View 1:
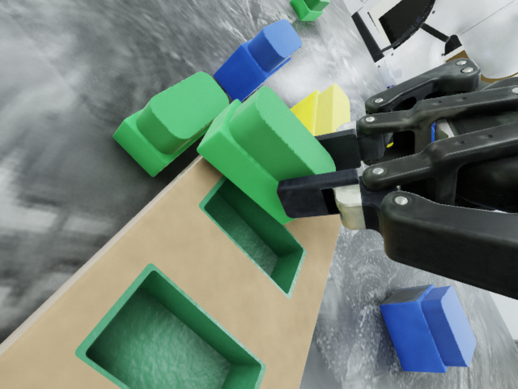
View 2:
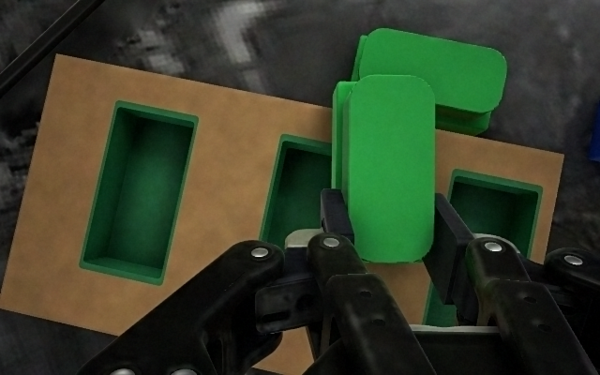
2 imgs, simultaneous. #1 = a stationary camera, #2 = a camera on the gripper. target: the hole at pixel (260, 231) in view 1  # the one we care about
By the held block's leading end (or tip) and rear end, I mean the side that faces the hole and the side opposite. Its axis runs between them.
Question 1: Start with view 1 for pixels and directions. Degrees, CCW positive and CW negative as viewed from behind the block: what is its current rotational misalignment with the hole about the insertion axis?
11°

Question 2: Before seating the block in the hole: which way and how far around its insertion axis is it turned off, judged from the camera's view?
counterclockwise 11°

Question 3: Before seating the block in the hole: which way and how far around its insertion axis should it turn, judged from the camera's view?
clockwise 11°

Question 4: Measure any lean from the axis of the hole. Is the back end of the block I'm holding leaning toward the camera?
No.

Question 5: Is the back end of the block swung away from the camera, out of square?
Yes

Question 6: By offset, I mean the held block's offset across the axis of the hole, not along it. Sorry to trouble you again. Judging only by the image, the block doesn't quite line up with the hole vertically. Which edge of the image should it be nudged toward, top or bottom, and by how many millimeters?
Bottom, 31.1 mm

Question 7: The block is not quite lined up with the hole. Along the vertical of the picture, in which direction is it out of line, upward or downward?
Upward
